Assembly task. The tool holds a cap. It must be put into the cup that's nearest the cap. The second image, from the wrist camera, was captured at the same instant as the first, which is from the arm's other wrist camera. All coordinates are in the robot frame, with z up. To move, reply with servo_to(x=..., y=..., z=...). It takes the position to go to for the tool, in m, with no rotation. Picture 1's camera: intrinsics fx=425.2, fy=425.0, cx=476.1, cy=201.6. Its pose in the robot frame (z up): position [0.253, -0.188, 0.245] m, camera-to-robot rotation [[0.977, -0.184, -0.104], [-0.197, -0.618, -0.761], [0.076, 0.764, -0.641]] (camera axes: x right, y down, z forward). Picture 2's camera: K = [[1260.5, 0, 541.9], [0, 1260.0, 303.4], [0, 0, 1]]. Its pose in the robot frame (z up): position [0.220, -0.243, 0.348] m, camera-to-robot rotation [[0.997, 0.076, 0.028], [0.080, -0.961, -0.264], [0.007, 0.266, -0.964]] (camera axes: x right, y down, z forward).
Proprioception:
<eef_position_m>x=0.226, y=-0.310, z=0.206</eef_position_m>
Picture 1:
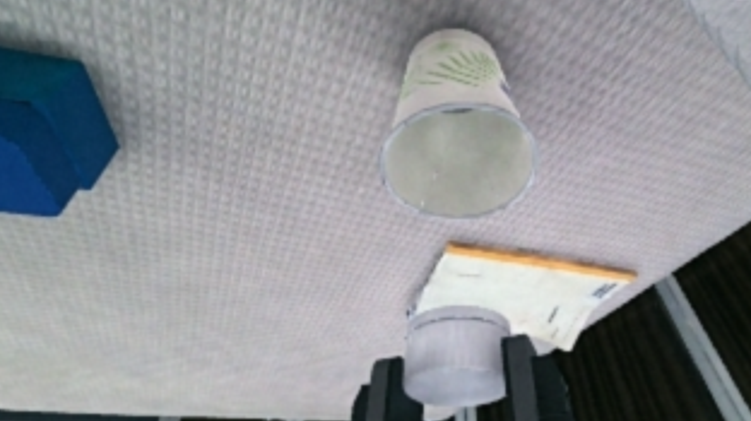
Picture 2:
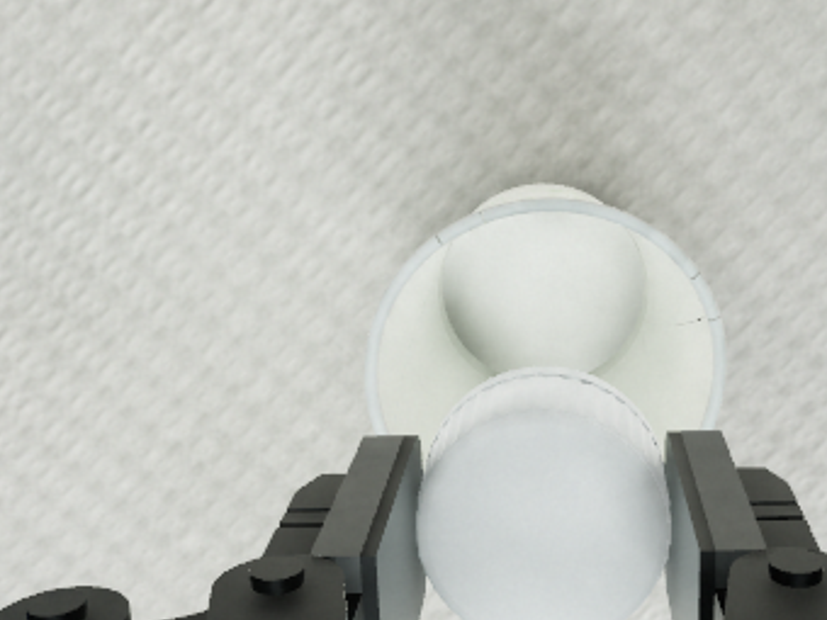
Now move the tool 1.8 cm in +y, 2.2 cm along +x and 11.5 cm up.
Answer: servo_to(x=0.248, y=-0.292, z=0.321)
